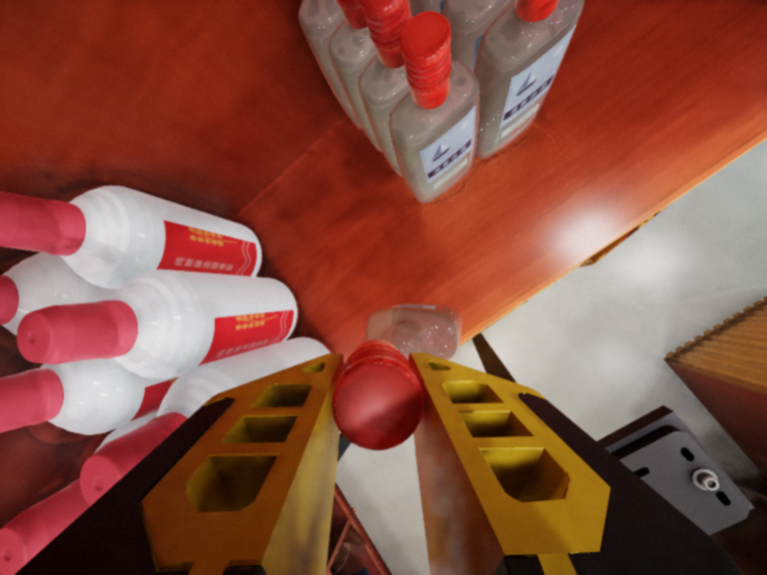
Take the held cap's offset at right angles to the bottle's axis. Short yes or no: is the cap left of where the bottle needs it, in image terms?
Yes
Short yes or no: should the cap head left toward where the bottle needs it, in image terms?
No
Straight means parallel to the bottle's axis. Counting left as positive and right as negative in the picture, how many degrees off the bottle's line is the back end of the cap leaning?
-16°
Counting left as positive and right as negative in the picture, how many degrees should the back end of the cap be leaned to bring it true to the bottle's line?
16°
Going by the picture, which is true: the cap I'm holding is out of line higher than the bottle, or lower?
lower
